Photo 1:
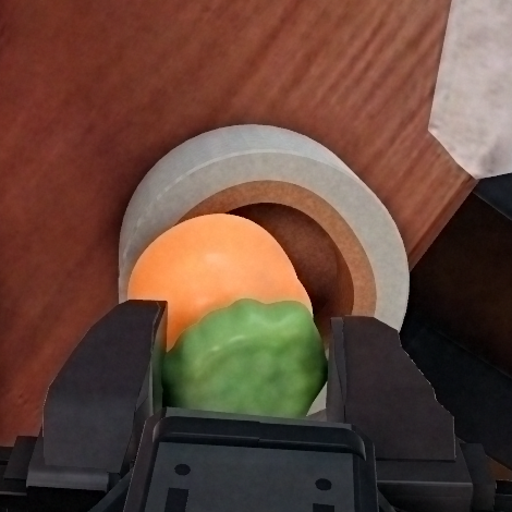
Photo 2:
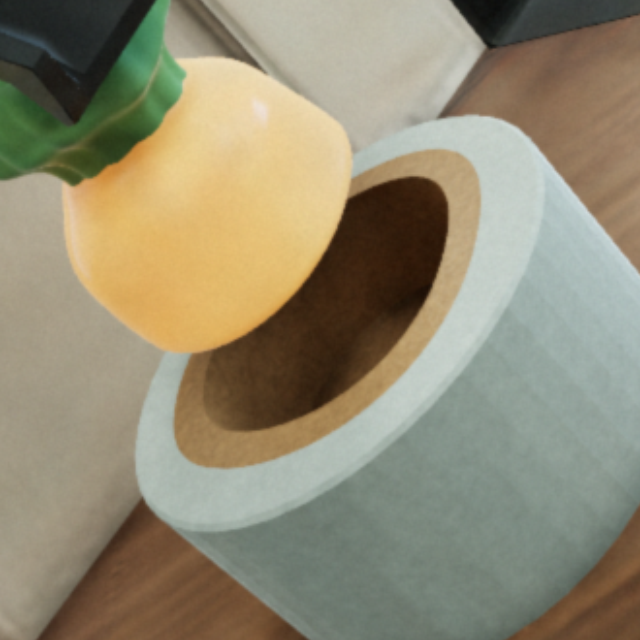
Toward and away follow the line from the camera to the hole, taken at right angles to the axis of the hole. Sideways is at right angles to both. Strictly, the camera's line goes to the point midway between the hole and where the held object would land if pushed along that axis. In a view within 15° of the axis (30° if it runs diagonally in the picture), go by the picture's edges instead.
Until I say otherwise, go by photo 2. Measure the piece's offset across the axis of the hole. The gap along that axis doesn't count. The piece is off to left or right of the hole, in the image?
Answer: Left
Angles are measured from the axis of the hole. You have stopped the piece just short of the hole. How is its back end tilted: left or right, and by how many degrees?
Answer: Left, 4.9°
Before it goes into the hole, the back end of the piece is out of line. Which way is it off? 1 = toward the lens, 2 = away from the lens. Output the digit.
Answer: 1
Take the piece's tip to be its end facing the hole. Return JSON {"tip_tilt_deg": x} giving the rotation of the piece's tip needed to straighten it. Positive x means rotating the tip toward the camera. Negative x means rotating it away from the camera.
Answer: {"tip_tilt_deg": 5.9}
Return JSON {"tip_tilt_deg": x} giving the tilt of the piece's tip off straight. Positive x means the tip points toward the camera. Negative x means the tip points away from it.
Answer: {"tip_tilt_deg": -5.9}
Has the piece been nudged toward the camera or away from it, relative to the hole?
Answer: Away from it
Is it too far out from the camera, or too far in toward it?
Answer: Too far out from the camera, 12 mm.
